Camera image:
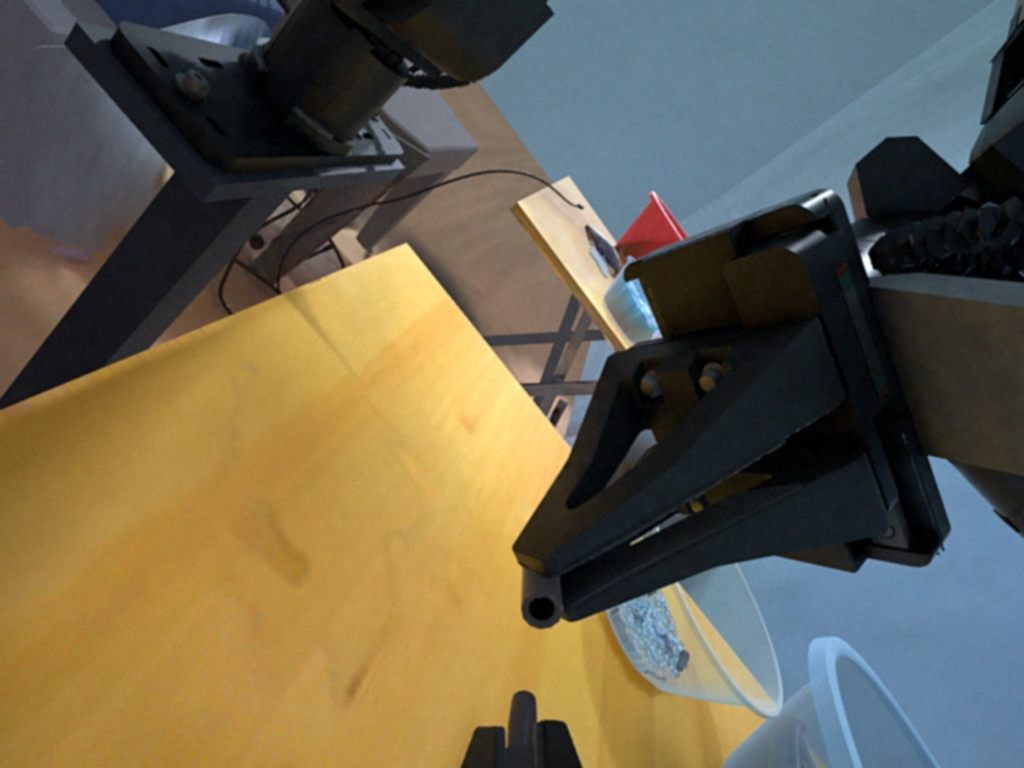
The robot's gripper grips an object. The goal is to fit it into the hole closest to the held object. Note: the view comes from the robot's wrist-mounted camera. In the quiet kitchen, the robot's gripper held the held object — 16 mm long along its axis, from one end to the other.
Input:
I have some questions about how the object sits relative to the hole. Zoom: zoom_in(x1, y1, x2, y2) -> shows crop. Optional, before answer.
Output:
zoom_in(420, 478, 710, 768)
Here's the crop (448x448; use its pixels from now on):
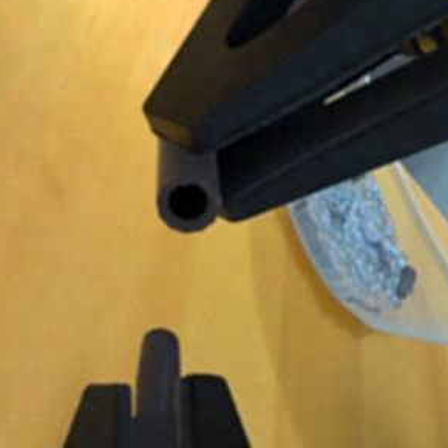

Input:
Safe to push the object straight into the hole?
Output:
No. Move the object 0.31 cm right and 0.88 cm towards the camera. Then push it straight in.

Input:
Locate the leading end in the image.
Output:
(160, 344)

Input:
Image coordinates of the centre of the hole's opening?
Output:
(188, 204)

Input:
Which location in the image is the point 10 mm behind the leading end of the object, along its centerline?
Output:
(156, 416)

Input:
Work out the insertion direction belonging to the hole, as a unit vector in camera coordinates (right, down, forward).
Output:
[0.05, -0.19, 0.98]

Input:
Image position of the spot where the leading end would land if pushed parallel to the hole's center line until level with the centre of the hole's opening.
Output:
(163, 262)
